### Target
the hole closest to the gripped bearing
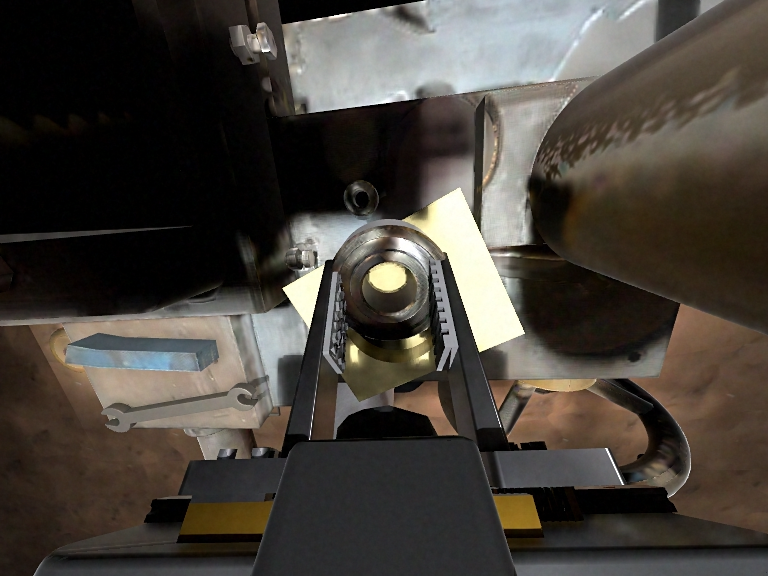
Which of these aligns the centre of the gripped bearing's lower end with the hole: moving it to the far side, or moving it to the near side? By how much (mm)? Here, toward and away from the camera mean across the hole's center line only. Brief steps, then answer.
Leading end at [388, 272], hole at [393, 317]
Gap along the axis ≈ 3.3 mm
Pushed straight in, it lands at [388, 270]
Its miss has a component of 45.9 px to the near side
Scale that way ≈ 1.86 px/mm
Offset = 45.9 / 1.86 = 24.7 mm
Answer: Far side, 24.7 mm
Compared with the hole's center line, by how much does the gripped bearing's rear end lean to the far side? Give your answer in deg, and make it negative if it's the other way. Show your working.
Leading end at [388, 272]
20 mm back along its center line: [389, 287]
If it were straight, that would be at [385, 283]
The difference has a component of 4.0 px to the far side
At about 2.37 px/mm, that's 4.0 / 2.37 = 1.7 mm
Its rear end leans asin(1.7 / 20) = 5° that way, so its leading end points to the near side
Answer: +5
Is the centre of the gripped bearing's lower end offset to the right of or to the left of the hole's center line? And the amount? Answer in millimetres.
Left, 6.0 mm
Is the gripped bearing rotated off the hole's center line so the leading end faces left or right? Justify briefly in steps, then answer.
Leading end at [388, 272]
20 mm back along its center line: [389, 287]
If it were straight, that would be at [385, 283]
The difference has a component of 4.7 px right
At about 2.47 px/mm, that's 4.7 / 2.47 = 1.9 mm
Its rear end leans asin(1.9 / 20) = 5° that way, so its leading end points left
Answer: Left
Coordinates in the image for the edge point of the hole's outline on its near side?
[401, 267]
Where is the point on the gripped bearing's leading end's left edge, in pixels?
[336, 266]
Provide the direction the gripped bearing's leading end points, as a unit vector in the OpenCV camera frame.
[-0.01, -0.37, 0.93]
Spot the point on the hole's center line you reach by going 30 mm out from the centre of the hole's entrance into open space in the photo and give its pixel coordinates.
[390, 347]
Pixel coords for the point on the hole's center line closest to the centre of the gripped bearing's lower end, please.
[393, 320]
